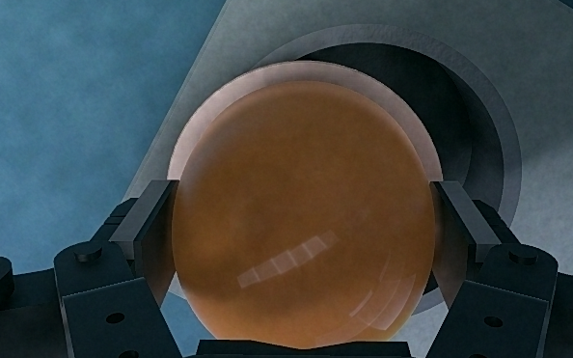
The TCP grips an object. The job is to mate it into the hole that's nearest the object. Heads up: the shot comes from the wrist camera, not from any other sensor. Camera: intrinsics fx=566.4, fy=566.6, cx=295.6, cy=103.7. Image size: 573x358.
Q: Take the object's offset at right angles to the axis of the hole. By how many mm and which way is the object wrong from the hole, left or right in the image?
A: 17.5 mm left

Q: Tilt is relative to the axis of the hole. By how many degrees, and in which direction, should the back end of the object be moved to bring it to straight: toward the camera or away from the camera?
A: 3.4°, away from the camera

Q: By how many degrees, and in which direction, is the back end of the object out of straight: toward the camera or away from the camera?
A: 3.4°, toward the camera

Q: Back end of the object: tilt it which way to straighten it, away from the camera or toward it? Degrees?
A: Away from the camera, 3.4°
